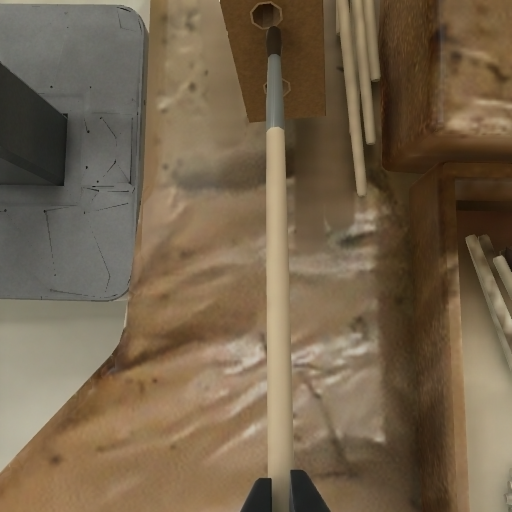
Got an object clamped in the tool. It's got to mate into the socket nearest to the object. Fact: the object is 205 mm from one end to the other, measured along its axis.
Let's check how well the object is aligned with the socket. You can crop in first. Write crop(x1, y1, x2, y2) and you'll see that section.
crop(210, 0, 320, 110)
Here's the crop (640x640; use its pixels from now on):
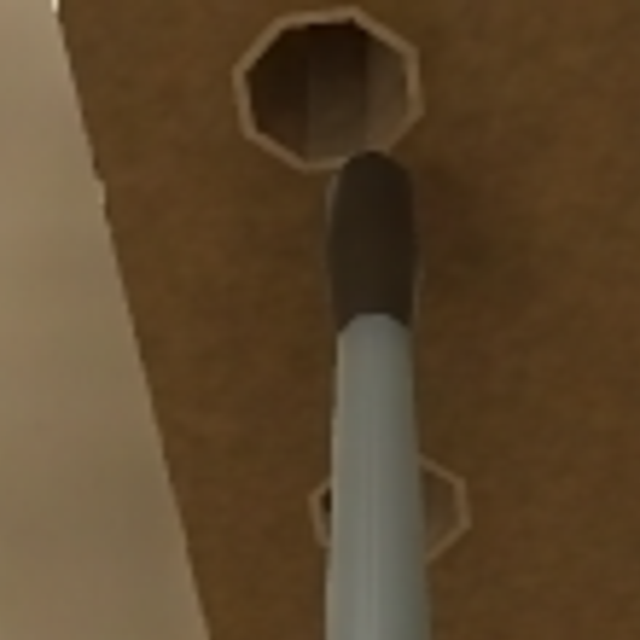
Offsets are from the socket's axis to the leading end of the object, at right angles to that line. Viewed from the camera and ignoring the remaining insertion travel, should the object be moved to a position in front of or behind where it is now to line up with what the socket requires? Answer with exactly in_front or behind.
in_front
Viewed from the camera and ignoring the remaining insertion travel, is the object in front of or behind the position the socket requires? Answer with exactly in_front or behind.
behind
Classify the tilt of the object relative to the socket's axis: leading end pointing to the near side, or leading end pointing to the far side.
far side
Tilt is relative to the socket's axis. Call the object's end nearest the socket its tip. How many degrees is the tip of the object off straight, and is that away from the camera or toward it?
4°, away from the camera
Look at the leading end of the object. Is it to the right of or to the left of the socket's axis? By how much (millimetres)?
2.7 mm right
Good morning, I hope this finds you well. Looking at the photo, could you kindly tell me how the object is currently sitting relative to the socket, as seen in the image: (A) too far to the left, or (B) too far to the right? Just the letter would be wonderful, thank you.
B
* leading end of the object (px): (370, 150)
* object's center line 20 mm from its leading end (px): (374, 364)
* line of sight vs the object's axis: 36°
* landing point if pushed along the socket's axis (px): (370, 136)
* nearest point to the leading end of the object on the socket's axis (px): (328, 105)
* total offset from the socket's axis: 4.4 mm
